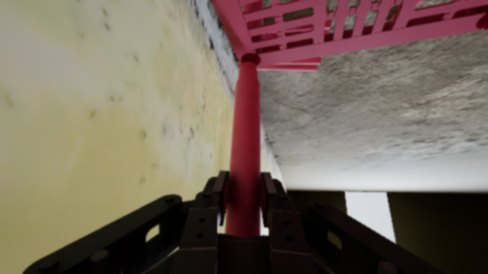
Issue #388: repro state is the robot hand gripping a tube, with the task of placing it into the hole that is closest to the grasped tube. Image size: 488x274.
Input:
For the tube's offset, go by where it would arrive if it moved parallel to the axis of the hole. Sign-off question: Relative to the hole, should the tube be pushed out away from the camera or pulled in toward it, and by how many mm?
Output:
In toward the camera, 4.6 mm
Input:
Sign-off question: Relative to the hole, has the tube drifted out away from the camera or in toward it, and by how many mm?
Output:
Out away from the camera, 4.6 mm
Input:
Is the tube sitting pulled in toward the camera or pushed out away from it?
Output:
Pushed out away from the camera, 4.6 mm.
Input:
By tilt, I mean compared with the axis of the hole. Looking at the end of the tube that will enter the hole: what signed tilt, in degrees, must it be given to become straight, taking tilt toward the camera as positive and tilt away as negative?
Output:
10.1°
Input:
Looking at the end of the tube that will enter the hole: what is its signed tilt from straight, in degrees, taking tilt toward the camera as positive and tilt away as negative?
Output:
-10.1°
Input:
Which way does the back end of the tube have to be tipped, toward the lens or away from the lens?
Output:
Away from the lens
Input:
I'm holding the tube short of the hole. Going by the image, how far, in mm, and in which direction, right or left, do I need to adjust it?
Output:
2.3 mm, right
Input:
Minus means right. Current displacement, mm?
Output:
2.3 mm
